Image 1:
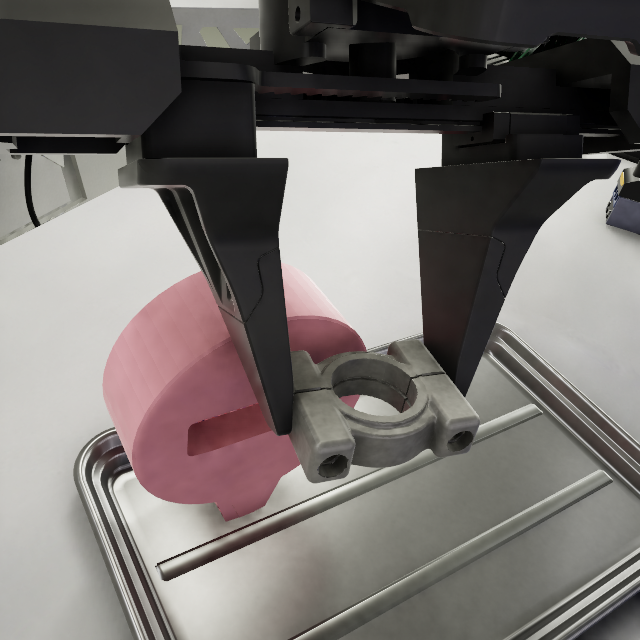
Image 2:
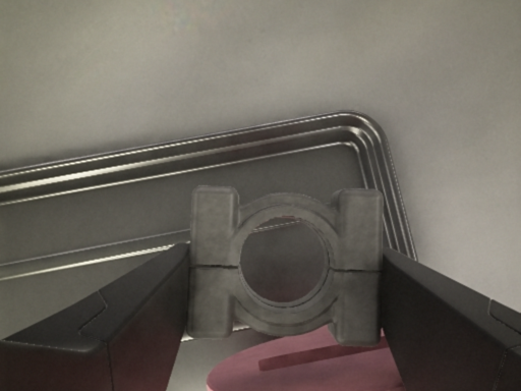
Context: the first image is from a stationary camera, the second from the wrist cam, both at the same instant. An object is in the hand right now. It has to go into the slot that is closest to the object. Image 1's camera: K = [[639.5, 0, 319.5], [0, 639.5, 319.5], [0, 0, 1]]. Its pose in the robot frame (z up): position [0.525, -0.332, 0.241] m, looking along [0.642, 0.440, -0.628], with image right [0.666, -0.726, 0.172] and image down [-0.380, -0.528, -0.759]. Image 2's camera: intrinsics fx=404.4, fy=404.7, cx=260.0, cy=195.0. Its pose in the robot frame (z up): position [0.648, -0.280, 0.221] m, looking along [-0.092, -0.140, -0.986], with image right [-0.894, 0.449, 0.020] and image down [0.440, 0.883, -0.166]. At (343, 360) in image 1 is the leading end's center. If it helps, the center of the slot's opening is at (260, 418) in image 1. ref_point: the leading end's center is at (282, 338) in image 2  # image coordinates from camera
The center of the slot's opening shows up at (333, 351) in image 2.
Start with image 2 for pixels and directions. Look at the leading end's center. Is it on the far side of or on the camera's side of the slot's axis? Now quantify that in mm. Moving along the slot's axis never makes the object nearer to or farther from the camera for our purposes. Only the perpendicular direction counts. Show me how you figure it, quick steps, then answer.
Image 2: leading end at (282, 338), slot at (333, 351)
Image 1: leading end at (343, 360), slot at (260, 418)
Let g be the gap along the axis, d the offset away from image 2's camera, and s the offset to the right in image 2
s ≈ -13.9 mm
In image 2 it looks 4.7 mm out along the axis: 0.97 g + 0.22 d + 0.01 s = 4.7
In image 1 it looks 30.3 mm across the axis (right is positive): -0.53 d - 0.85 s = 30.3
Solving: g = 12.9 mm, d = -34.9 mm
So: camera's side, 34.9 mm
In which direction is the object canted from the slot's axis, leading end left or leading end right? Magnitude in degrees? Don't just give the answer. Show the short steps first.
Leading end at (282, 338)
30 mm back along its center line: (286, 222)
If it were straight, that would be at (263, 224)
The difference has a component of 23.6 px right
At about 3.74 px/mm, that's 23.6 / 3.74 = 6.3 mm
Its back end leans asin(6.3 / 30) = 12° that way, so its leading end points left
So: left, 12°
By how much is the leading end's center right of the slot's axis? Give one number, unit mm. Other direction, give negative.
-13.9
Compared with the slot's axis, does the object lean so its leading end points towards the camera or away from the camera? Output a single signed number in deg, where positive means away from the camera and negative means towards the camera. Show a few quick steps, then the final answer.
If it were straight, the object would be seen about 80° from end-on
It's seen about 75° from end-on
Its back end leans 80 - 75 = 5° towards the camera, so its leading end points away from the camera
So: 5
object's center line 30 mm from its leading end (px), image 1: (384, 429)
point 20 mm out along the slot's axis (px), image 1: (288, 463)
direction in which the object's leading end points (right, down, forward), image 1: [-0.33, -0.57, 0.75]
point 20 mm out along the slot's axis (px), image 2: (322, 291)
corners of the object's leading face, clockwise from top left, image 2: (194, 329), (366, 334), (382, 349), (186, 343)
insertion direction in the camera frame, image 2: [0.17, 0.97, -0.16]
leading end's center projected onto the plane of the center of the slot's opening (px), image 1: (322, 333)
